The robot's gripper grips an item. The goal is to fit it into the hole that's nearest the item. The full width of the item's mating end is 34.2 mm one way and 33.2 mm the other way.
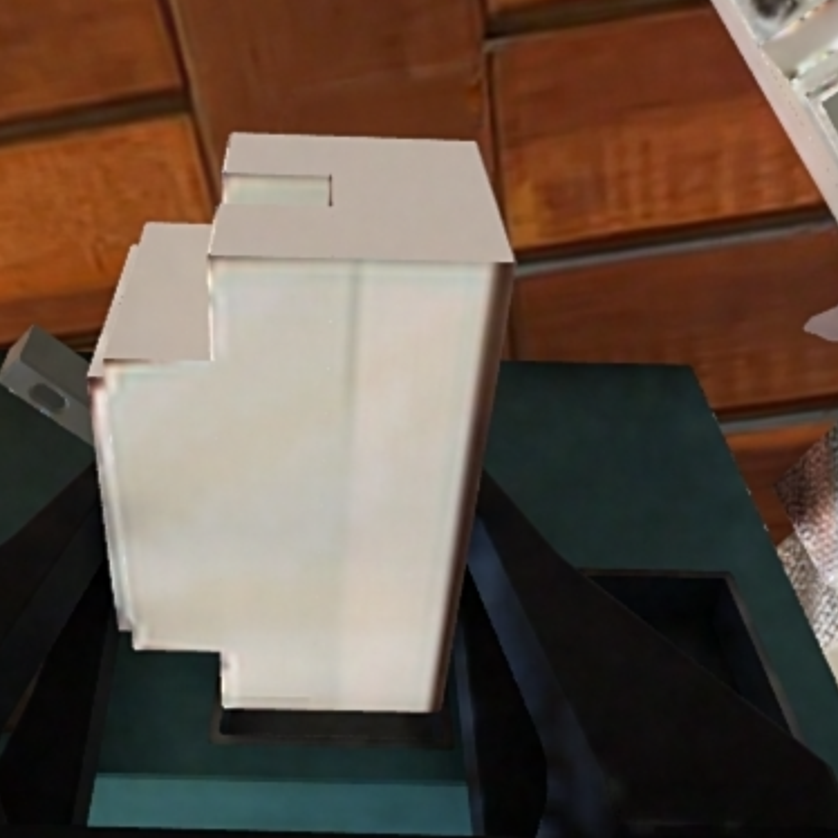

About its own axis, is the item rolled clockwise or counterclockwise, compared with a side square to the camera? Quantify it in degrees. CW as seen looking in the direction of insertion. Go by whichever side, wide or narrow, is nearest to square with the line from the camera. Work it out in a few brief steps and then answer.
Across its leading end, its midline runs from (231, 624) to (431, 630)
Square to the camera, that would run from (231, 621) to (431, 633)
So it's rolled about 2° counterclockwise
Answer: counterclockwise, 2°

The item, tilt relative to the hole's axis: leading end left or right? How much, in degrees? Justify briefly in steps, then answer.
Leading end at (331, 627)
50 mm back along its center line: (343, 387)
If it were straight, that would be at (340, 382)
The difference has a component of 3.5 px right
At about 7.35 px/mm, that's 3.5 / 7.35 = 0.5 mm
Its tail end leans asin(0.5 / 50) = 1° that way, so its leading end points left
Answer: left, 1°

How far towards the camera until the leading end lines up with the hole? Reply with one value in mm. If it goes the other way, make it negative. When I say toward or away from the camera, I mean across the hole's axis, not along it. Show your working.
Leading end at (331, 627), hole at (331, 646)
Gap along the axis ≈ 1.8 mm
Pushed straight in, it lands at (331, 634)
Its miss has a component of 11.7 px away from the camera
Scale that way ≈ 4.72 px/mm
Offset = 11.7 / 4.72 = 2.5 mm
Answer: +2.5

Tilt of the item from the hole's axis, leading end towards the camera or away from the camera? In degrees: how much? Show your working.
If it were straight, the item would be seen about 41° from end-on
It's seen about 40° from end-on
Its tail end leans 41 - 40 = 1° towards the camera, so its leading end points away from the camera
Answer: away, 1°

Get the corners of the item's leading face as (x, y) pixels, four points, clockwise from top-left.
(238, 549), (425, 554), (439, 718), (222, 712)
